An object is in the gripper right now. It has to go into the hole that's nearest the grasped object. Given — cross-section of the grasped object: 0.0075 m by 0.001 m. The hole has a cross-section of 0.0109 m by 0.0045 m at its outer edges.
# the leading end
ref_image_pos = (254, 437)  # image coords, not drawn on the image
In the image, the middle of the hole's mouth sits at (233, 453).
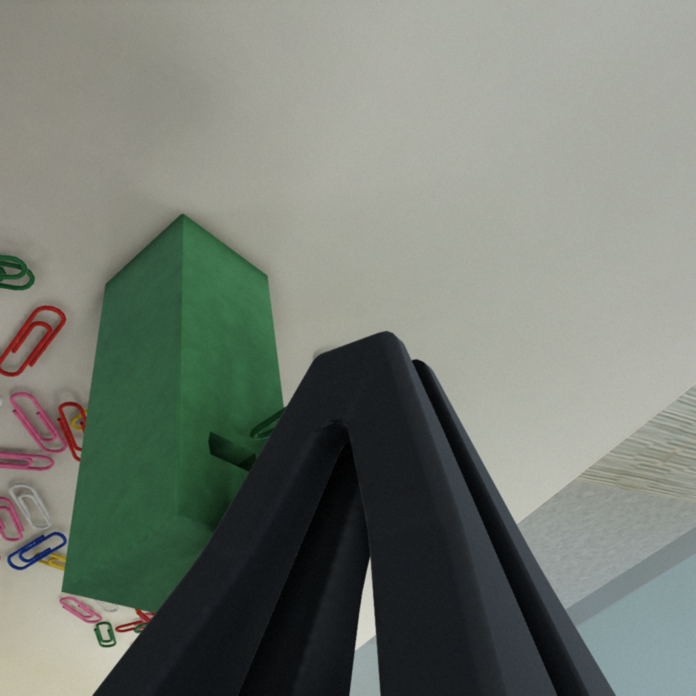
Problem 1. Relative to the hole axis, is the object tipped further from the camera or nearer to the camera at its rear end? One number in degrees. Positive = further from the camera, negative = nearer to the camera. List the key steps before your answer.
If it were straight, the object would be seen about 56° from end-on
It's seen about 59° from end-on
Its rear end leans 59 - 56 = 3° further from the camera, so its leading end points nearer to the camera
Answer: 3
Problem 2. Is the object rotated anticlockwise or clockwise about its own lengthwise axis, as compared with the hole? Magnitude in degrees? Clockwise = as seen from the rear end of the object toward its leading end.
27° anticlockwise
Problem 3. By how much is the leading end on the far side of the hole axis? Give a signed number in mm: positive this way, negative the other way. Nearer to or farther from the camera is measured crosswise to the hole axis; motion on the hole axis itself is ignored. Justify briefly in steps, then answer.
Leading end at (254, 437), hole at (233, 453)
Gap along the axis ≈ 2.5 mm
Pushed straight in, it lands at (244, 444)
Its miss has a component of 13.3 px further from the camera
Scale that way ≈ 3.55 px/mm
Offset = 13.3 / 3.55 = 3.7 mm
Answer: 3.7
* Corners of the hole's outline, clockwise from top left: (207, 430), (256, 453), (258, 476), (208, 453)
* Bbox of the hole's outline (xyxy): [207, 430, 258, 476]
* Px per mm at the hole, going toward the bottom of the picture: 6.1
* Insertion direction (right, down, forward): [-0.76, 0.53, 0.38]
